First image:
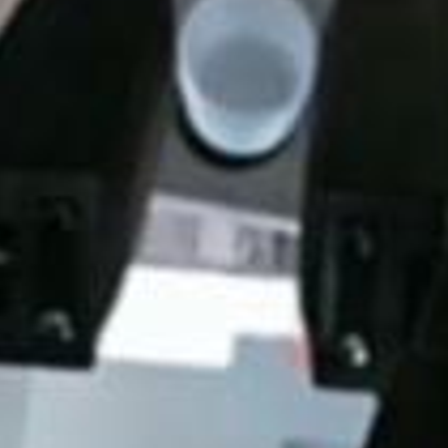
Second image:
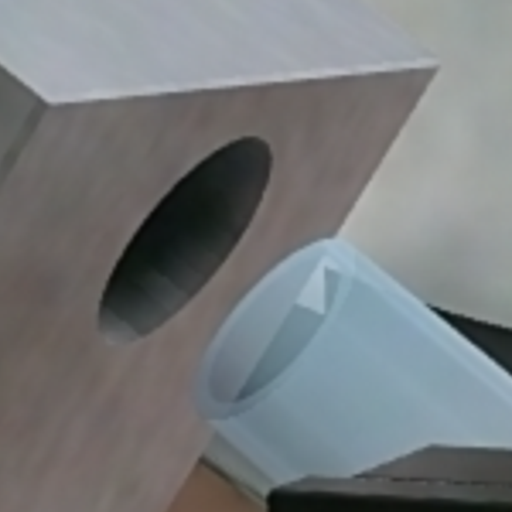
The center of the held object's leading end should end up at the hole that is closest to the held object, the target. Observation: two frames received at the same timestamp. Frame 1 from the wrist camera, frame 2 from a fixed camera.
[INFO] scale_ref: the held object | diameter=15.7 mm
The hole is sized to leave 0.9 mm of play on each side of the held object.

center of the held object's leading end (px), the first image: (244, 91)
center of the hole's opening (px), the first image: (235, 102)
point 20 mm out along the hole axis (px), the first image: (224, 78)
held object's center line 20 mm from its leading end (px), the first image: (246, 66)
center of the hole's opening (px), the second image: (185, 241)
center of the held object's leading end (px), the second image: (274, 330)
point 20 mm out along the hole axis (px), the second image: (405, 417)
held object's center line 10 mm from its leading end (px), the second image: (380, 420)
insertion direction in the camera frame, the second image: [-0.74, -0.59, 0.32]
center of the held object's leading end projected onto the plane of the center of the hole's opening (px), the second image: (170, 247)
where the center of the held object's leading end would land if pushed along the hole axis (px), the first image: (248, 102)

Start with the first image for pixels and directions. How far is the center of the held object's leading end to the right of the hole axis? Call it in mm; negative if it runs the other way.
1.8

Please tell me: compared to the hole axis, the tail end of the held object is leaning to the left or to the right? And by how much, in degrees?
4° right

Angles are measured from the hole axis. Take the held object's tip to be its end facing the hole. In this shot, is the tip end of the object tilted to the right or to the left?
It's tilted to the left.

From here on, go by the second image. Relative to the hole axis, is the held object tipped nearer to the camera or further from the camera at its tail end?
nearer

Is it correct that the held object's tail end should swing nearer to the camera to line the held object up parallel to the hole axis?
no
